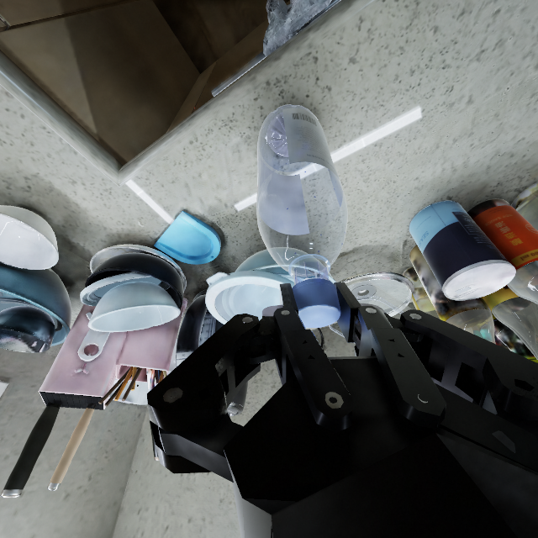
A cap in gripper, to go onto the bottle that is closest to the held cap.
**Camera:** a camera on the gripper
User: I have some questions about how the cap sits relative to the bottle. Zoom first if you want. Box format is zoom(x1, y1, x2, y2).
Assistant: zoom(250, 230, 350, 330)
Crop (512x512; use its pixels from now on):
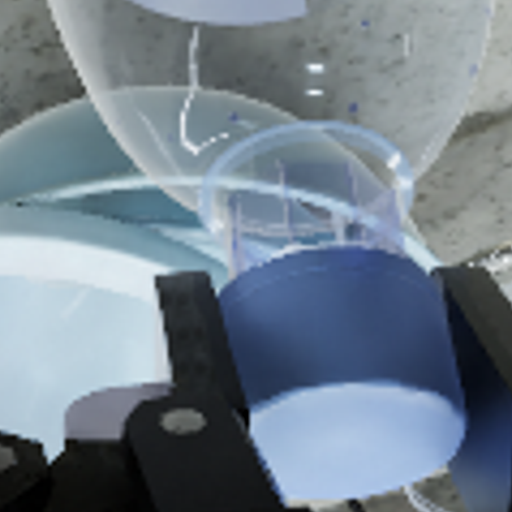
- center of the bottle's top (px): [320, 296]
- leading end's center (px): [323, 316]
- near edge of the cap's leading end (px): [312, 246]
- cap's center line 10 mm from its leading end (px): [333, 384]
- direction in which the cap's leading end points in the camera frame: [-0.02, -0.77, 0.64]
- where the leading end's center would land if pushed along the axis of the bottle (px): [316, 271]
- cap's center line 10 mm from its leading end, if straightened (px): [333, 383]

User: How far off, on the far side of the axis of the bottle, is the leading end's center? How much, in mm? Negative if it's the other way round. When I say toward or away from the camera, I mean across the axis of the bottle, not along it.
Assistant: -5.6

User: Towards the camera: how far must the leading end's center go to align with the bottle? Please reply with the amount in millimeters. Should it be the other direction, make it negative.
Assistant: -5.6

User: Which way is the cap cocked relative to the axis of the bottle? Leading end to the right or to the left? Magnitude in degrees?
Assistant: 0 deg
